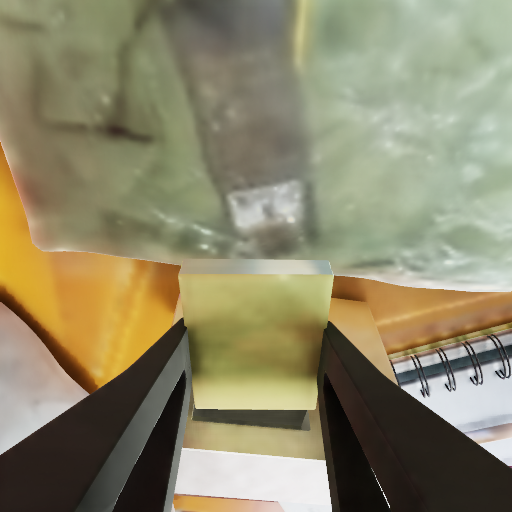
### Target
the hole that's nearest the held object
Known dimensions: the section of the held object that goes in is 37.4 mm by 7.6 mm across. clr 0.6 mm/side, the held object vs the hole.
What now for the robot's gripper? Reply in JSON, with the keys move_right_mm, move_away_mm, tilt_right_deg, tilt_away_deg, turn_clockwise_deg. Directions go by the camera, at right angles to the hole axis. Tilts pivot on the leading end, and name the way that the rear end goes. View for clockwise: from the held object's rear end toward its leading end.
{"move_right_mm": -0.1, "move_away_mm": 0.1, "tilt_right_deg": 9, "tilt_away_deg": 1, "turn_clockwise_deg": 0}
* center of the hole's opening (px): x=251, y=414
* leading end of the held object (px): x=255, y=400
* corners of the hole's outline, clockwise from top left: x=194, y=397, x=307, y=408, x=310, y=431, x=191, y=420
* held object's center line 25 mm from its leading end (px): x=256, y=343
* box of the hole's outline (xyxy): [191, 397, 310, 431]
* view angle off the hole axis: 36°
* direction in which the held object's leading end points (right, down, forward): [-0.01, 0.85, 0.53]

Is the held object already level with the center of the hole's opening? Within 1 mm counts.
no
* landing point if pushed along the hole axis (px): x=252, y=414
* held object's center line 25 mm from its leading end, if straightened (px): x=269, y=345
